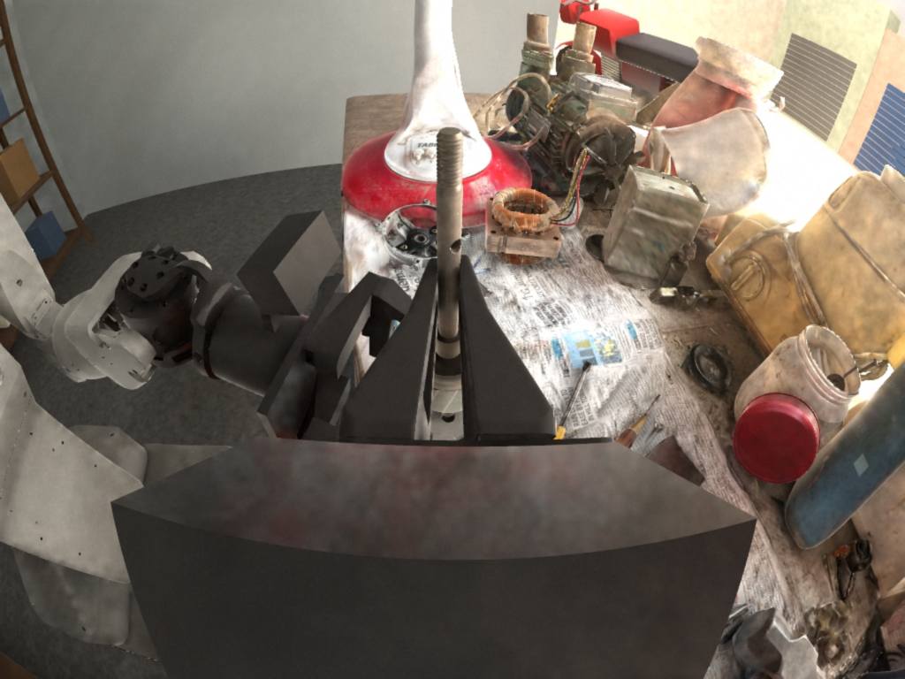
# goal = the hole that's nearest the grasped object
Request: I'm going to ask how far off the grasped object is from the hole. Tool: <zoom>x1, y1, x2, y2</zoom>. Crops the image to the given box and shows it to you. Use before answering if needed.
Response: <zoom>400, 350, 500, 450</zoom>
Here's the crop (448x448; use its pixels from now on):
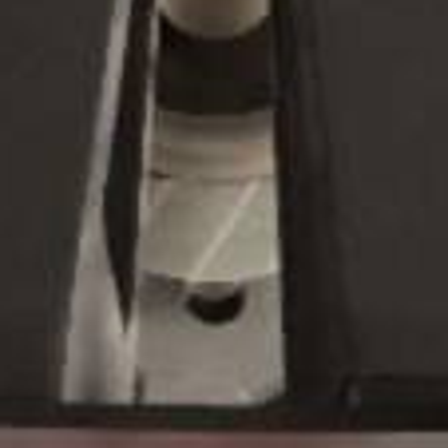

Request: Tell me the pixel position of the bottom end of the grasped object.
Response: [213, 273]

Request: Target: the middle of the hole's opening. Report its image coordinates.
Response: [215, 297]

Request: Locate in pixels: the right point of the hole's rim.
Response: [245, 299]

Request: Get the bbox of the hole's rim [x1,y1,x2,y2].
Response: [185, 271, 245, 323]

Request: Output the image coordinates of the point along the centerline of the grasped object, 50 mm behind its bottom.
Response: [214, 70]

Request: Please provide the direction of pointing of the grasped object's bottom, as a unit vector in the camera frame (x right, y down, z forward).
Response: [-0.01, 0.60, 0.80]

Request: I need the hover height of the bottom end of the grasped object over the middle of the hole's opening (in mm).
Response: 3.1 mm

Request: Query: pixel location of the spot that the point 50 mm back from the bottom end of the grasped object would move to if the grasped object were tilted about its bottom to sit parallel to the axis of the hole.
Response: [227, 62]

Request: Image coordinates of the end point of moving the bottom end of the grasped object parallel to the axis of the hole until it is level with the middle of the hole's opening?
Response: [212, 284]

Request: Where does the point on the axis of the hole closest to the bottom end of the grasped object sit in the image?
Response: [216, 286]

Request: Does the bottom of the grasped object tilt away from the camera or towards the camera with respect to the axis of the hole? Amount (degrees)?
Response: Away, 1°

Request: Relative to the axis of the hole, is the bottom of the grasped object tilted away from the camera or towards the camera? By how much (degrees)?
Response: Away, 1°

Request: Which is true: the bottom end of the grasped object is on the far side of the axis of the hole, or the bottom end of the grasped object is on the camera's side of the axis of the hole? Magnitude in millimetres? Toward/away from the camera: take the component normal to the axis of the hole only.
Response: Far side, 1.9 mm

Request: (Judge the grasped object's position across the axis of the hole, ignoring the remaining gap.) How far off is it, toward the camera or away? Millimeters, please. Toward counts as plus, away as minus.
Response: -1.9 mm

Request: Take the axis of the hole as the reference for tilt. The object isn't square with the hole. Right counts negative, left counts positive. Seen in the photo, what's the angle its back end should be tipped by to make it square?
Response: -2°
